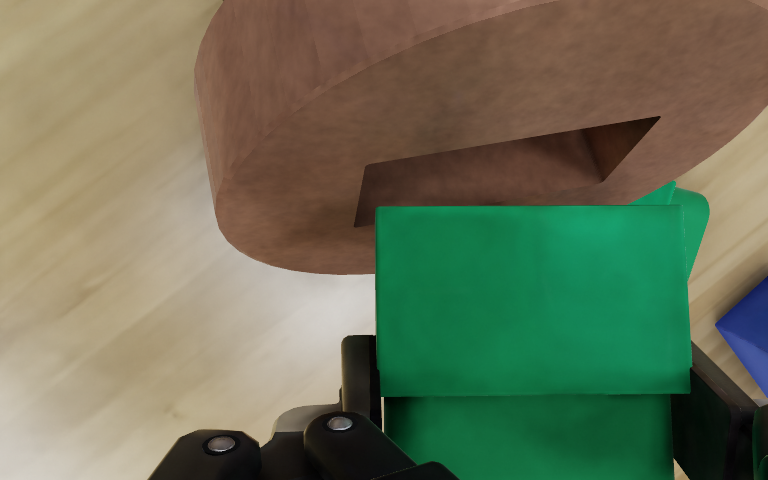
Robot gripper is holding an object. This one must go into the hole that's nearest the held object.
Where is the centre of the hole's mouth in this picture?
(499, 175)

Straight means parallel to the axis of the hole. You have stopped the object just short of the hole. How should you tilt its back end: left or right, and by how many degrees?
Right, 15.5°

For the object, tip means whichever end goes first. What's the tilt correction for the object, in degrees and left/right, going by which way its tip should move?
15.5° left

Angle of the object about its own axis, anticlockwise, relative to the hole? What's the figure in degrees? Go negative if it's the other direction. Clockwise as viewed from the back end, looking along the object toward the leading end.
+6.9

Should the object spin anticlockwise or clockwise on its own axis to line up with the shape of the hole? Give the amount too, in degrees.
clockwise, 6.9 degrees

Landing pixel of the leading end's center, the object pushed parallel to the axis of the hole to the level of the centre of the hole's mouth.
(502, 174)

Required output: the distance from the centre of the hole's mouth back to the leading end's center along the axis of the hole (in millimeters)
10.8 mm

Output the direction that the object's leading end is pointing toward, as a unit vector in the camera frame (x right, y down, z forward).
[-0.01, -0.99, 0.12]

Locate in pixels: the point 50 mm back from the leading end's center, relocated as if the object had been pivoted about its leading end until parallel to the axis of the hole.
(587, 442)

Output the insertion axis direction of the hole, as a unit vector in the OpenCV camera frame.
[-0.23, -0.92, 0.32]

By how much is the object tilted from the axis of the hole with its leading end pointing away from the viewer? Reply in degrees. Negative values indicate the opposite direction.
-9.3

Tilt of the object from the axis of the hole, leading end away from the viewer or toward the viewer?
toward

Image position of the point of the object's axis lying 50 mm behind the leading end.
(522, 446)

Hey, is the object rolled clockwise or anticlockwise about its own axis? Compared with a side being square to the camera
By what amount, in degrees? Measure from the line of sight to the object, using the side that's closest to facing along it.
clockwise, 11.4 degrees

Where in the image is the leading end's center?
(515, 216)

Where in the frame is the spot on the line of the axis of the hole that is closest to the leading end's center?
(512, 217)

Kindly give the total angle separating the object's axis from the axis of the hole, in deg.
18.0 degrees
